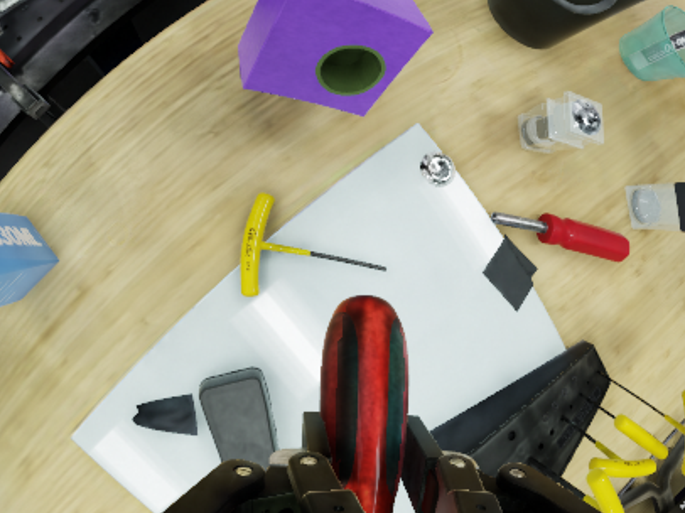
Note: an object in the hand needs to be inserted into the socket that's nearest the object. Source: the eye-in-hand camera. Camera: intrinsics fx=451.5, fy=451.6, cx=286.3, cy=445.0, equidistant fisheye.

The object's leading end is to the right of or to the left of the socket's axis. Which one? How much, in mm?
Left, 20.9 mm

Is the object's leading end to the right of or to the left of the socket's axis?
Left

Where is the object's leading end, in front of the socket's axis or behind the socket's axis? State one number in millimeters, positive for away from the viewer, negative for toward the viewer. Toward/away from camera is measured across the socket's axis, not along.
-15.3

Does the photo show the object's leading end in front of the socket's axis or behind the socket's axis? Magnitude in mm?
In front, 15.3 mm

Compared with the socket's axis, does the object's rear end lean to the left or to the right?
Left

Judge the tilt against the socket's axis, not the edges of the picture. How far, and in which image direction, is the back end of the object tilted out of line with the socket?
9° to the left
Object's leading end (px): (365, 300)
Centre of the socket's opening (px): (350, 70)
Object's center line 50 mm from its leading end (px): (363, 425)
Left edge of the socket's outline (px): (320, 77)
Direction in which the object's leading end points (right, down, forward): [0.05, -0.99, 0.09]
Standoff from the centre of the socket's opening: 158.5 mm
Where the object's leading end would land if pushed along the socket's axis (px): (309, 60)
